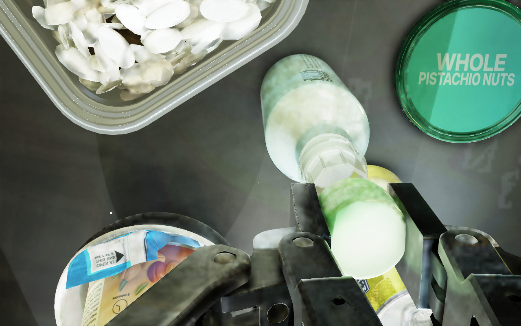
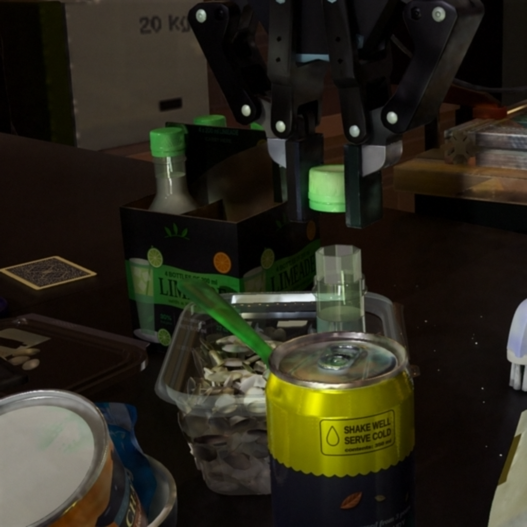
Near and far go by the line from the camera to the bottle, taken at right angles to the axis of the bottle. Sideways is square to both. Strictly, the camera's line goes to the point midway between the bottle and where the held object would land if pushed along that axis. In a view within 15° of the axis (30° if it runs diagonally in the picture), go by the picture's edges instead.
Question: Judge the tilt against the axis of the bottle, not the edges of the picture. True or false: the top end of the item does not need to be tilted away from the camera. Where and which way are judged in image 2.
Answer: True
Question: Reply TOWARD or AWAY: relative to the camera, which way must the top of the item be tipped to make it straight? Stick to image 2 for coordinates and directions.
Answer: TOWARD
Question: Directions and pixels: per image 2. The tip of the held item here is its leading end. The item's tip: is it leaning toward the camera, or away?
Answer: toward
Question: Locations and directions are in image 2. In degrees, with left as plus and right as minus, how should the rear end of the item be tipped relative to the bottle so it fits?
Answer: +3°
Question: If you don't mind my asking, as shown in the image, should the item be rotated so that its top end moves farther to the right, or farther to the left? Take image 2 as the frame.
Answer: Its top end should move 3° farther to the left.
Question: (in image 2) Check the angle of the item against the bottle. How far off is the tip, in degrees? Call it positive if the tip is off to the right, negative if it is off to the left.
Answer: -3°
